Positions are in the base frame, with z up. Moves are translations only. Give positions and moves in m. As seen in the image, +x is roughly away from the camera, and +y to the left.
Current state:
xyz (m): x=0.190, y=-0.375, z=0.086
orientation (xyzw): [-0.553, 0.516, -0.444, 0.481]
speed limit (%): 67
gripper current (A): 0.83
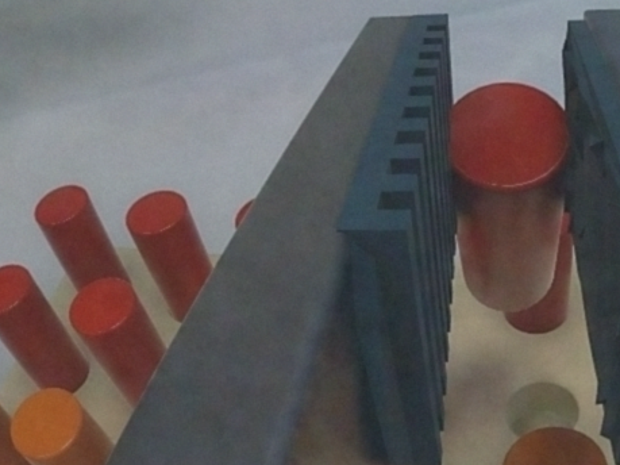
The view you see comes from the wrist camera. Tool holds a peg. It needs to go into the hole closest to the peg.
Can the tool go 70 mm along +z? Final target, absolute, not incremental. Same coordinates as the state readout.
x=0.190, y=-0.375, z=0.156
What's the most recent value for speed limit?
67%
